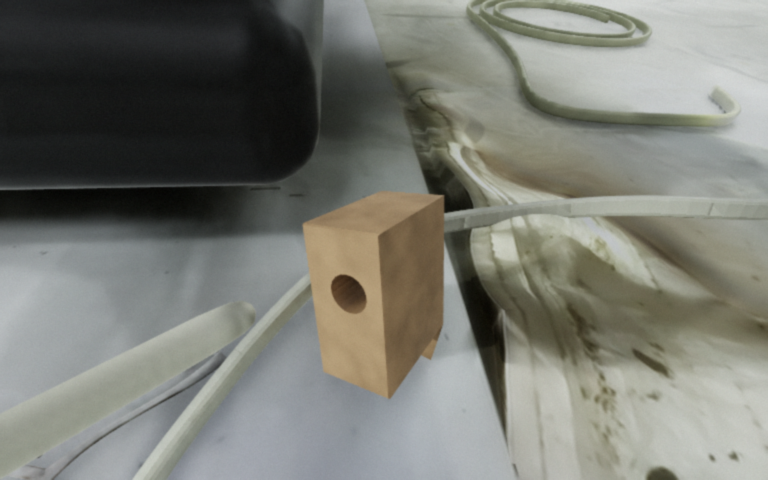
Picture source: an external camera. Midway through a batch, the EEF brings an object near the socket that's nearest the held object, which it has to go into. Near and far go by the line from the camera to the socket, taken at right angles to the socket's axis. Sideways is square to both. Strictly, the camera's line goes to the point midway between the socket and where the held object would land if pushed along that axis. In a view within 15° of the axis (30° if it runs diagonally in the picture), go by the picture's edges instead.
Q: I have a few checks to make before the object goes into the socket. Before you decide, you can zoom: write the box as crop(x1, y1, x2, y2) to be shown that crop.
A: crop(0, 90, 390, 480)
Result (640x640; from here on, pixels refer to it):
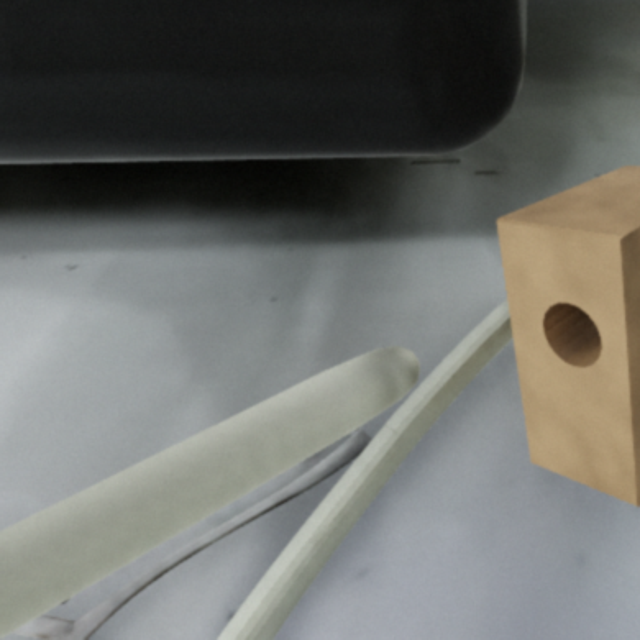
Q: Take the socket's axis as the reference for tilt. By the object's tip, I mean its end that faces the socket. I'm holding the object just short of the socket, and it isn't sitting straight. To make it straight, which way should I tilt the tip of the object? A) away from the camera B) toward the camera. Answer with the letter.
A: A
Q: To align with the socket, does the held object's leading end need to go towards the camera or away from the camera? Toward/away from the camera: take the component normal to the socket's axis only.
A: Towards
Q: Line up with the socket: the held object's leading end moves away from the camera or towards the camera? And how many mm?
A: 2.3 mm towards
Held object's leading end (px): x=413, y=360
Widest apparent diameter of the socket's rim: 71 px
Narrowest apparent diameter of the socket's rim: 49 px
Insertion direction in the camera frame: [0.51, -0.32, 0.80]
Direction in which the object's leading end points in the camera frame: [0.62, -0.34, 0.71]
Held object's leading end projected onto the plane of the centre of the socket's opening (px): x=529, y=291
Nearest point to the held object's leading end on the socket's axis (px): x=463, y=417
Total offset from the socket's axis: 9.2 mm
